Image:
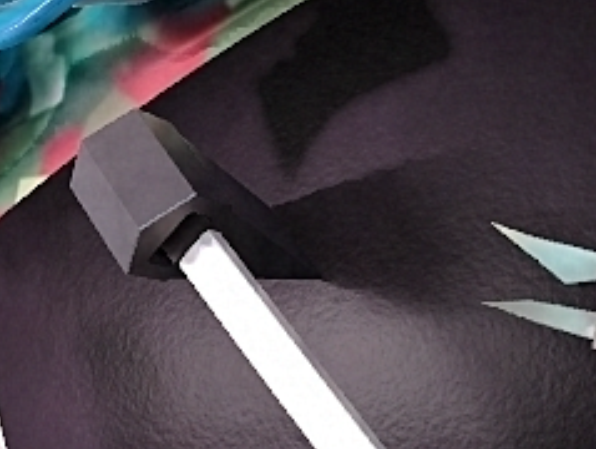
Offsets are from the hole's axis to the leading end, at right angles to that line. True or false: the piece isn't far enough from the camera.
False

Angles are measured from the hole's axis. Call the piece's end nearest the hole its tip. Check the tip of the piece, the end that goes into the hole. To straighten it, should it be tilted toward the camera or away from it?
Away from it

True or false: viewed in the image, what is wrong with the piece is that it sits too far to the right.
True

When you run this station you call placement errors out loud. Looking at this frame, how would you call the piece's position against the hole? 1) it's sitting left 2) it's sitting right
2
